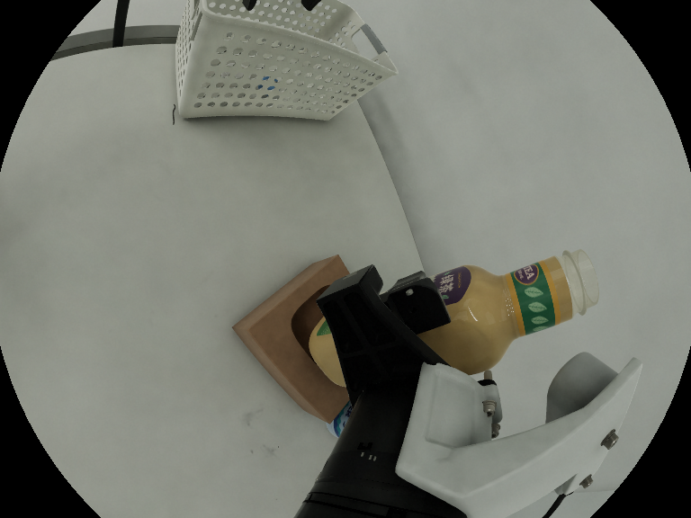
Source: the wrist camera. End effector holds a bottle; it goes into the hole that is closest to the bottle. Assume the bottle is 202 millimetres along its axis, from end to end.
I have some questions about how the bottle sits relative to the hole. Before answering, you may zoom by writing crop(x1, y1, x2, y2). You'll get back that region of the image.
crop(240, 128, 630, 518)
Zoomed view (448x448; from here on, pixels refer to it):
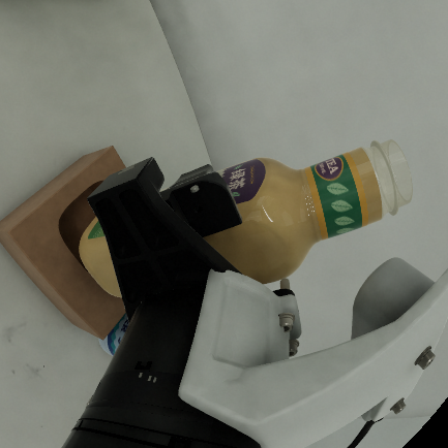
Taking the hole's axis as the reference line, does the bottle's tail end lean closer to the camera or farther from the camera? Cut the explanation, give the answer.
Farther
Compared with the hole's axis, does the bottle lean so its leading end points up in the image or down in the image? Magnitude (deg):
Down, 11 degrees
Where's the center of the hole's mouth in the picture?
(102, 228)
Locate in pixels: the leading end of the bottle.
(110, 251)
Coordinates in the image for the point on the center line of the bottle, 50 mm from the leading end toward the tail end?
(165, 242)
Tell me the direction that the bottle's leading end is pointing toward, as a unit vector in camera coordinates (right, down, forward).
[-0.76, 0.33, 0.56]
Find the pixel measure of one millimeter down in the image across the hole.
1.2
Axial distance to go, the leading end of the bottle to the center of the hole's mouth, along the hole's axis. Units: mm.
9.4 mm
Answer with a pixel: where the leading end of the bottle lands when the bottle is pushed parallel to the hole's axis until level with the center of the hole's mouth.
(103, 250)
